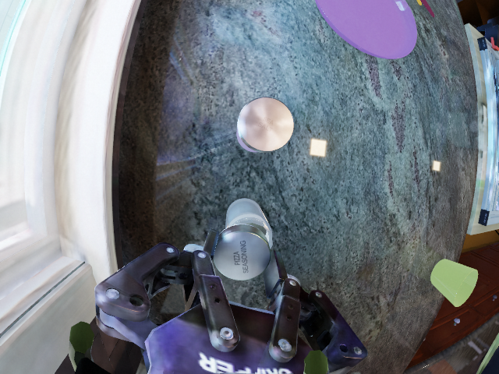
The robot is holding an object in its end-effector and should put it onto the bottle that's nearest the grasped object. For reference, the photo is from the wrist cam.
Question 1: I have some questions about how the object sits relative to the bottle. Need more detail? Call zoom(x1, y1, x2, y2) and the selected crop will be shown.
zoom(180, 200, 290, 310)
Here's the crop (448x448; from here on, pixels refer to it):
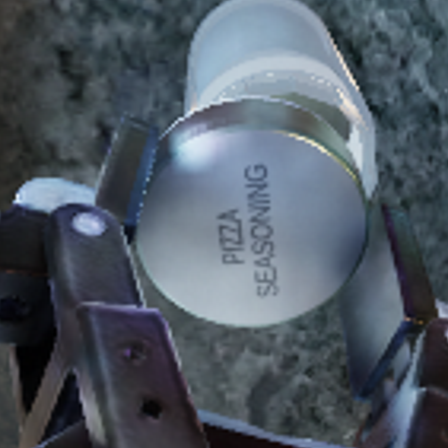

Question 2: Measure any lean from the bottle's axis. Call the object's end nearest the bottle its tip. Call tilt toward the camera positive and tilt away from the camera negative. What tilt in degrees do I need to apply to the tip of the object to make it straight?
-4°

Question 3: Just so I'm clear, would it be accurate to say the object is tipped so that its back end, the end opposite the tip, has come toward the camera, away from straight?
No
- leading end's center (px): (249, 199)
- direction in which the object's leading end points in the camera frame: [-0.08, -0.21, 0.97]
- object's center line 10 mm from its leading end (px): (252, 223)
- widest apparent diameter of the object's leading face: 223 px
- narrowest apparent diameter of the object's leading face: 195 px
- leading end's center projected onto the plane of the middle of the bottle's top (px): (248, 187)
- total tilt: 4 degrees
